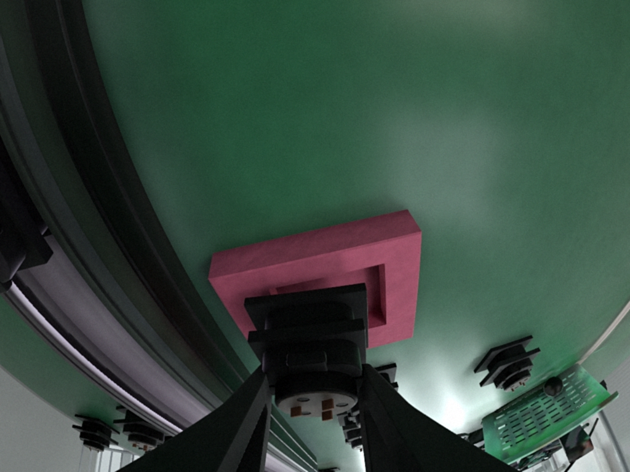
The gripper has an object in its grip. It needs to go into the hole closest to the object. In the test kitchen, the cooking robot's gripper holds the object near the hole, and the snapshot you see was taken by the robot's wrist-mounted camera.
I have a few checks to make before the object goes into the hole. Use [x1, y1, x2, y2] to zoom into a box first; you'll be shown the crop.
[180, 182, 470, 472]
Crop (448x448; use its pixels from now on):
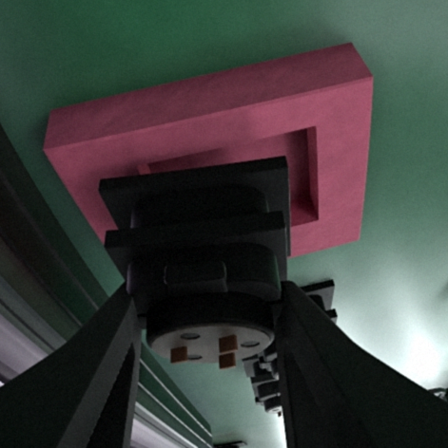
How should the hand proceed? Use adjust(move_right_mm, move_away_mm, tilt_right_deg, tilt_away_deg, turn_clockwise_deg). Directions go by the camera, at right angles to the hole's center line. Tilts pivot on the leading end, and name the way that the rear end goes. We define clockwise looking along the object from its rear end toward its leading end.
adjust(10.0, 4.5, 4, 0, -2)
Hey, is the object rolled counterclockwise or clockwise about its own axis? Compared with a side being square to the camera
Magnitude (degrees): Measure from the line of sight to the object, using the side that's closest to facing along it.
counterclockwise, 7 deg
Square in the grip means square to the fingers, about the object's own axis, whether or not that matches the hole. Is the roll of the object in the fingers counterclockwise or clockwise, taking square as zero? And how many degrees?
counterclockwise, 9 deg
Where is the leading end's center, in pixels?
(204, 217)
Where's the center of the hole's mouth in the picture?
(238, 197)
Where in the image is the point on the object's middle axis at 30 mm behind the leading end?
(209, 323)
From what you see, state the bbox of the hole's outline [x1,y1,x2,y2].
[136, 125, 318, 251]
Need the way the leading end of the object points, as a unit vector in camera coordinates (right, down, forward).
[-0.05, -0.63, 0.78]
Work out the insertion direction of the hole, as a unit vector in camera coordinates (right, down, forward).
[-0.12, -0.61, 0.78]
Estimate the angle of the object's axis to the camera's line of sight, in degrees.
55 deg
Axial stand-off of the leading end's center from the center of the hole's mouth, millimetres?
8.0 mm
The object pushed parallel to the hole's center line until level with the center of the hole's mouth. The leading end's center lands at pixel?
(200, 194)
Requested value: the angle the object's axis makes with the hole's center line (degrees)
4 deg
